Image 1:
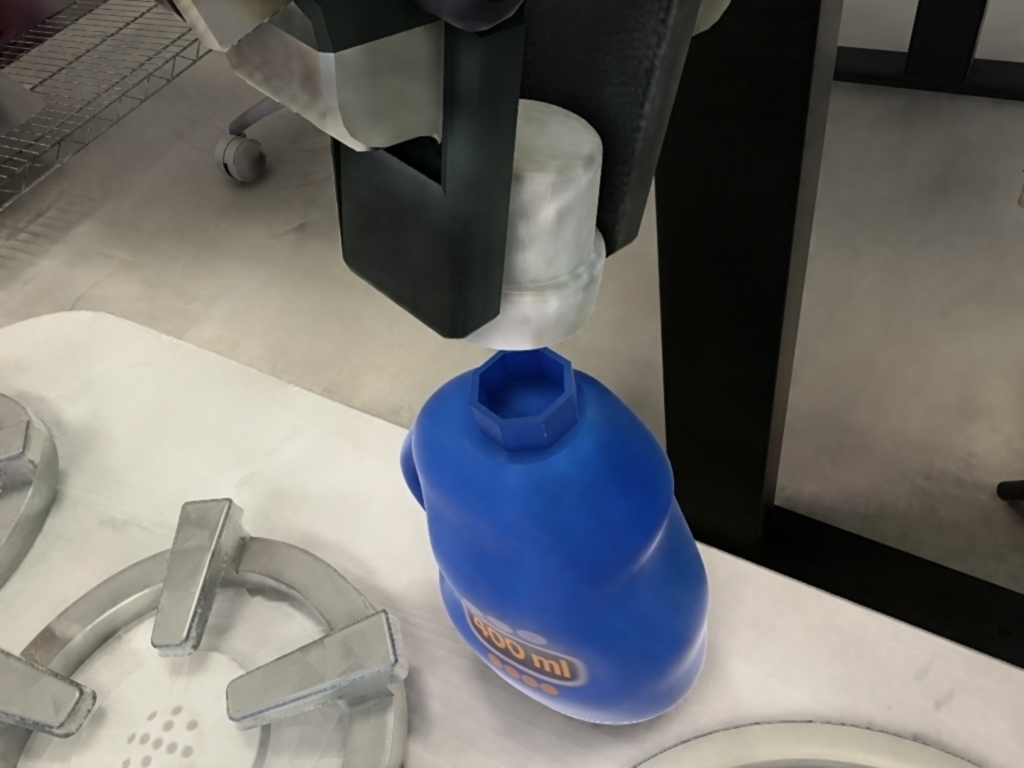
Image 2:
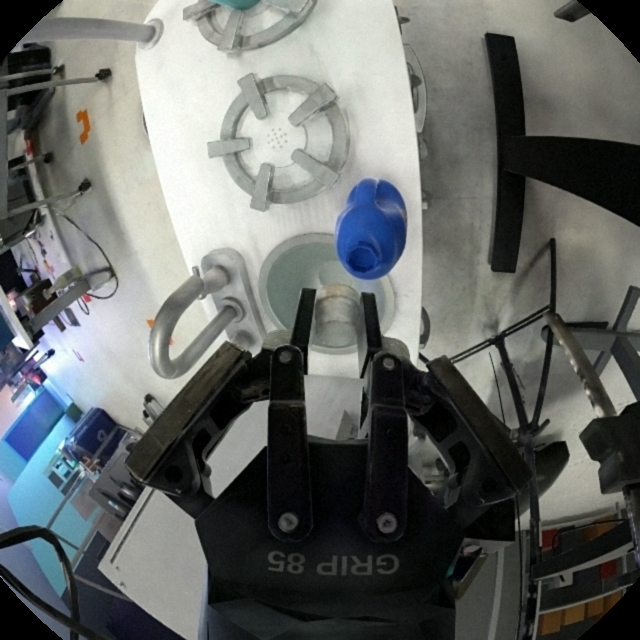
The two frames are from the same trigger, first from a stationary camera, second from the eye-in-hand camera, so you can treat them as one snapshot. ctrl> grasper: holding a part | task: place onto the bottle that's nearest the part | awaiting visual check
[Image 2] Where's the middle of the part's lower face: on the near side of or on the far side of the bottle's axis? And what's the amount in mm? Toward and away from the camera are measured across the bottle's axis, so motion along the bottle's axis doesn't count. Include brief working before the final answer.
Image 2: leading end at [336, 301], bottle at [361, 260]
Image 1: leading end at [506, 291], bottle at [521, 382]
Let g be the gap along the axis, d the offset away from image 2's camera, and s the offset to the right in image 2
s ≈ -3.9 mm
In image 2 it looks 24.5 mm out along the axis: 0.42 g + 0.91 d + 0.02 s = 24.5
In image 1 it looks 12.7 mm out along the axis: 0.67 g - 0.69 d + 0.29 s = 12.7
Solving: g = 32.8 mm, d = 11.8 mm
Answer: 11.8 mm to the far side
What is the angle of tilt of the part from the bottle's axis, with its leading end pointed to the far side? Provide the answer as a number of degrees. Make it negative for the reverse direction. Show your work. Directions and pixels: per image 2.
Leading end at [336, 301]
20 mm back along its center line: [336, 328]
If it were straight, that would be at [327, 323]
The difference has a component of 2.6 px to the far side
At about 1.64 px/mm, that's 2.6 / 1.64 = 1.6 mm
Its back end leans asin(1.6 / 20) = 5° that way, so its leading end points to the near side
Answer: -5
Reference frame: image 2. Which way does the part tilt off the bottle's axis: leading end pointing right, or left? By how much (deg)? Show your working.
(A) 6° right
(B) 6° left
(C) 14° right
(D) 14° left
Leading end at [336, 301]
20 mm back along its center line: [336, 328]
If it were straight, that would be at [327, 323]
The difference has a component of 10.4 px right
At about 2.12 px/mm, that's 10.4 / 2.12 = 4.9 mm
Its back end leans asin(4.9 / 20) = 14° that way, so its leading end points left
Answer: D
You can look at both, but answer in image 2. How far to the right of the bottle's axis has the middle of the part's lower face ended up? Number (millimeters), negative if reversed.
-3.9
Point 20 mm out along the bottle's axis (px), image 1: [500, 302]
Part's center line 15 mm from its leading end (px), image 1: [515, 196]
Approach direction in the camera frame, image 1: [0.17, 0.64, 0.75]
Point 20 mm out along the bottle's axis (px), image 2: [355, 275]
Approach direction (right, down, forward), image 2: [0.28, -0.57, 0.77]
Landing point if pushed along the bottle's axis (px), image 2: [349, 273]
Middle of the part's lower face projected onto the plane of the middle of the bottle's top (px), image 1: [540, 433]
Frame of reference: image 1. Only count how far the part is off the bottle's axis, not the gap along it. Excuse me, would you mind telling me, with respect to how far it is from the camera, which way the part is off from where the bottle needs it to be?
Too near the camera
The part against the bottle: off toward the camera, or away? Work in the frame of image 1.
toward the camera
